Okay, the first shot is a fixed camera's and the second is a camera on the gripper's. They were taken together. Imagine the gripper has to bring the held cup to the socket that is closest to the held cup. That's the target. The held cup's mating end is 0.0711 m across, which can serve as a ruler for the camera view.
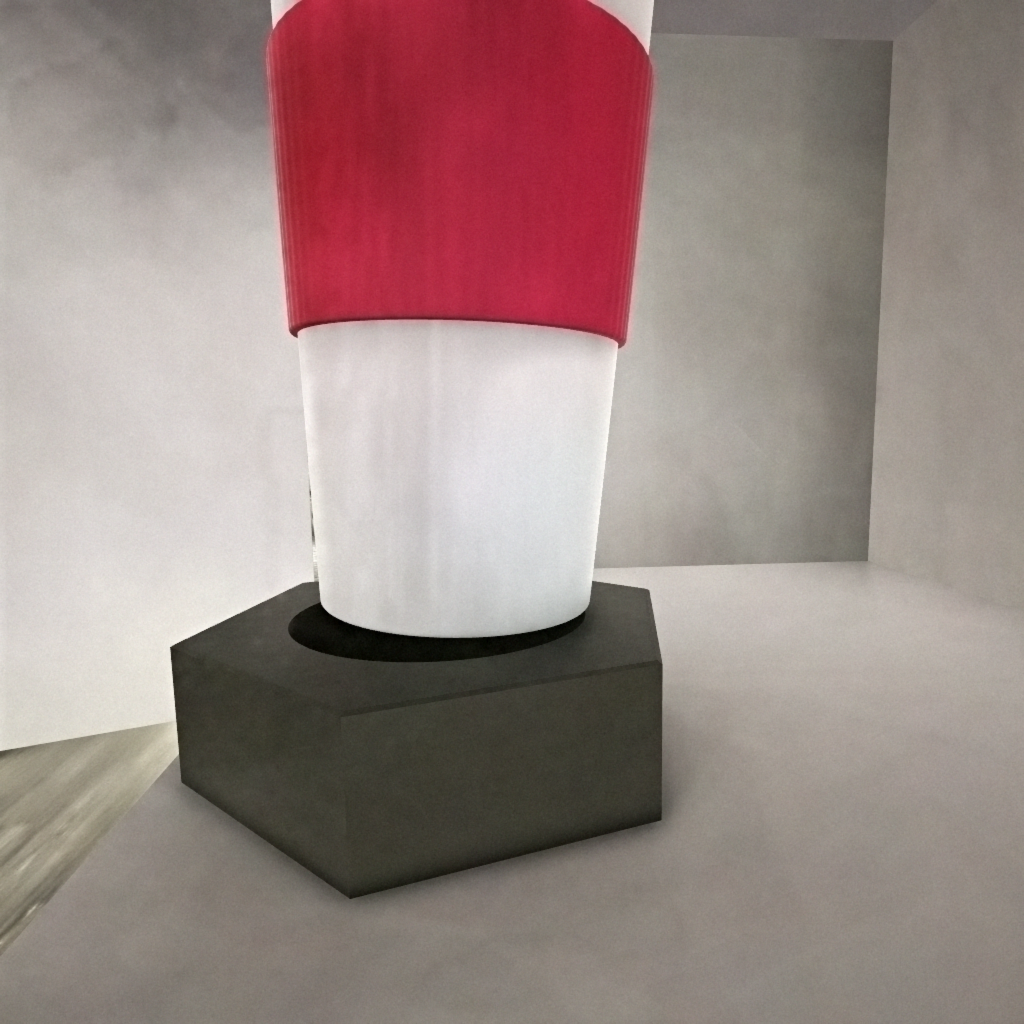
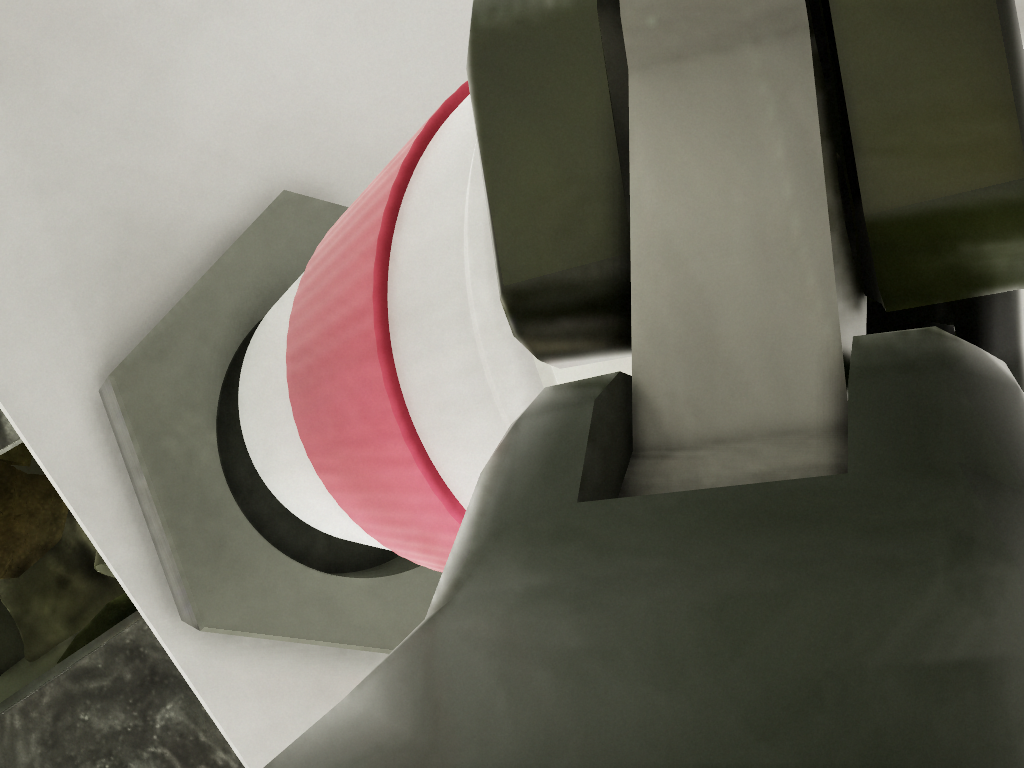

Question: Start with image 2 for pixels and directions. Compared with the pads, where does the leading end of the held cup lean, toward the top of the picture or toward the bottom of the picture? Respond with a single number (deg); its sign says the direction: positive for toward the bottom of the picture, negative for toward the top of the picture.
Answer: 7

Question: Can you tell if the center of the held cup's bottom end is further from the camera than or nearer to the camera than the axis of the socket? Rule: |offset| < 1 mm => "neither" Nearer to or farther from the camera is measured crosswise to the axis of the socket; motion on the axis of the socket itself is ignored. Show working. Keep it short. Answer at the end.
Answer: Image 2: leading end at (377, 402), socket at (368, 426)
Image 1: leading end at (457, 596), socket at (440, 612)
Let g be the gap along the axis, d the offset away from image 2's camera, and s the offset downward in image 2
s ≈ -5.1 mm
In image 2 it looks 3.6 mm out along the axis: 0.29 g + 0.96 d + 0.03 s = 3.6
In image 1 it looks 3.8 mm out along the axis: 0.97 g - 0.08 d - 0.25 s = 3.8
Solving: g = 2.9 mm, d = 3.0 mm
Answer: further

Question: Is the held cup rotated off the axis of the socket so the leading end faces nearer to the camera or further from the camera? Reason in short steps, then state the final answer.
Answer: If it were straight, the held cup would be seen about 18° from end-on
It's seen about 20° from end-on
Its back end leans 20 - 18 = 2° further from the camera, so its leading end points nearer to the camera
Answer: nearer
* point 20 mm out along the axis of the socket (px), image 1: (437, 533)
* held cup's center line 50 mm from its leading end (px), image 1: (460, 399)
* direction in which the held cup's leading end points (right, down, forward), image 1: [-0.02, 0.99, 0.13]
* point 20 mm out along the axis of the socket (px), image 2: (393, 420)
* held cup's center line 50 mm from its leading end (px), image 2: (460, 376)
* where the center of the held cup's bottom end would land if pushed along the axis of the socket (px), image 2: (374, 403)
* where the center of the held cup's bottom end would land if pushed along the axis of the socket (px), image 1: (457, 607)
